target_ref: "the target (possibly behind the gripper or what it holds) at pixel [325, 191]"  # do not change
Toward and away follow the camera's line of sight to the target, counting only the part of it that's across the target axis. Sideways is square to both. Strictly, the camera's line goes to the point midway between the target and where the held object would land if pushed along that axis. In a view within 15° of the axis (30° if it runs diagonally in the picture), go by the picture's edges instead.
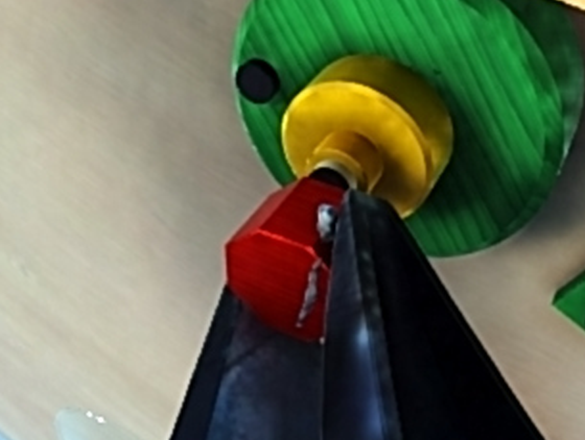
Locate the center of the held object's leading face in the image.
(328, 231)
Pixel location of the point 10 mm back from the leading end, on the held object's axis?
(298, 270)
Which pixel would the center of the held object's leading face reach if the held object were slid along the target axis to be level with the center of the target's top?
(355, 196)
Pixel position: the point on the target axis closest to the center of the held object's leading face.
(297, 226)
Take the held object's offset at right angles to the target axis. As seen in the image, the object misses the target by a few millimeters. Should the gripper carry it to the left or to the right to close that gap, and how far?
To the left, 4 mm
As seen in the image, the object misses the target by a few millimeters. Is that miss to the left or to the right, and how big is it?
To the right, 4 mm
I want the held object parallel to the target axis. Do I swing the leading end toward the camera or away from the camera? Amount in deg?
away, 1°
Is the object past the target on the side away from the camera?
No
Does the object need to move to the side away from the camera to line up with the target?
Yes
